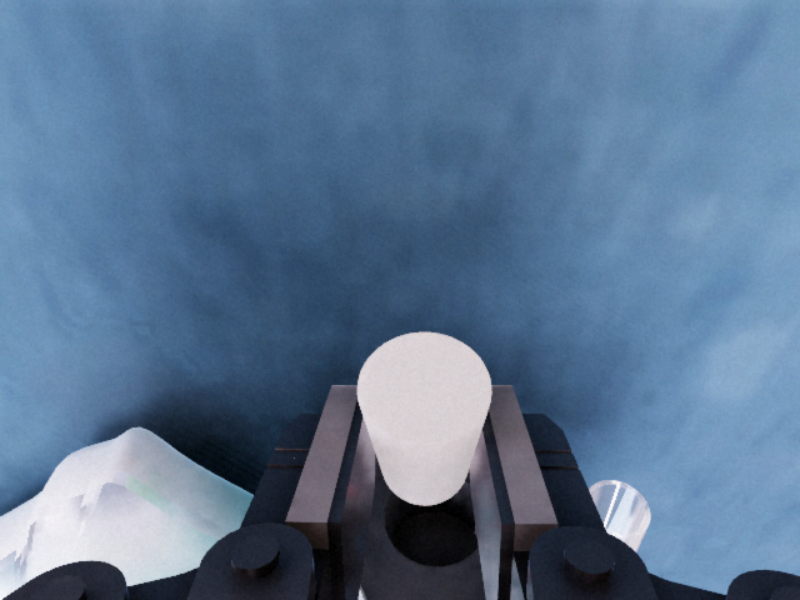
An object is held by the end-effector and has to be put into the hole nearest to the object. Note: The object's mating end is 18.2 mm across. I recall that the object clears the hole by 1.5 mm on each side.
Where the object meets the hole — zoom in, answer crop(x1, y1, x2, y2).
crop(240, 190, 650, 600)
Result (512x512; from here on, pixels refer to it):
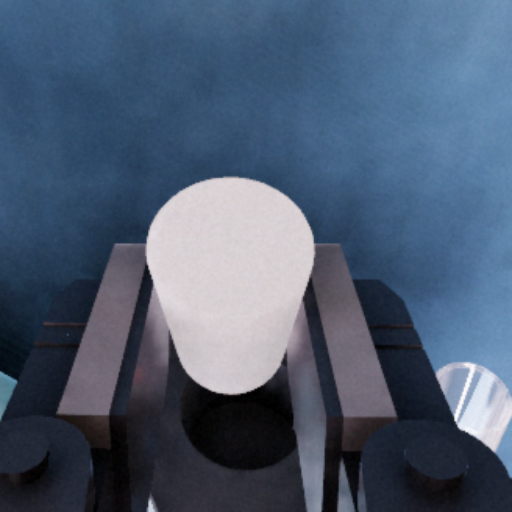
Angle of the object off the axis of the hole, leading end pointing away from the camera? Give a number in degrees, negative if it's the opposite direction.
10
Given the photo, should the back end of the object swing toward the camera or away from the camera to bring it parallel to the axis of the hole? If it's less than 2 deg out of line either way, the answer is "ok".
Away
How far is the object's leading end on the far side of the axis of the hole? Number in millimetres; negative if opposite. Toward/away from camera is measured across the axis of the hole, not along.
-2
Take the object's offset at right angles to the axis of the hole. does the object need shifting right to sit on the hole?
yes
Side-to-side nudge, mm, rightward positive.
2 mm
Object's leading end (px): (230, 342)
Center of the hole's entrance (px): (244, 407)
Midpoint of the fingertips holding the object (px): (227, 328)
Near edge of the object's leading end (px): (230, 396)
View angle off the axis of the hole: 30 deg
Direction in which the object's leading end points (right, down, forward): [0.04, 0.65, 0.76]
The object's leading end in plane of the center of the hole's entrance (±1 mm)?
No
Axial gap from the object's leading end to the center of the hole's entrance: 20 mm
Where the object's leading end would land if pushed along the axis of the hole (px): (231, 416)
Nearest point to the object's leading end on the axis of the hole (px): (244, 332)
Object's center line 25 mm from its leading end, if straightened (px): (229, 222)
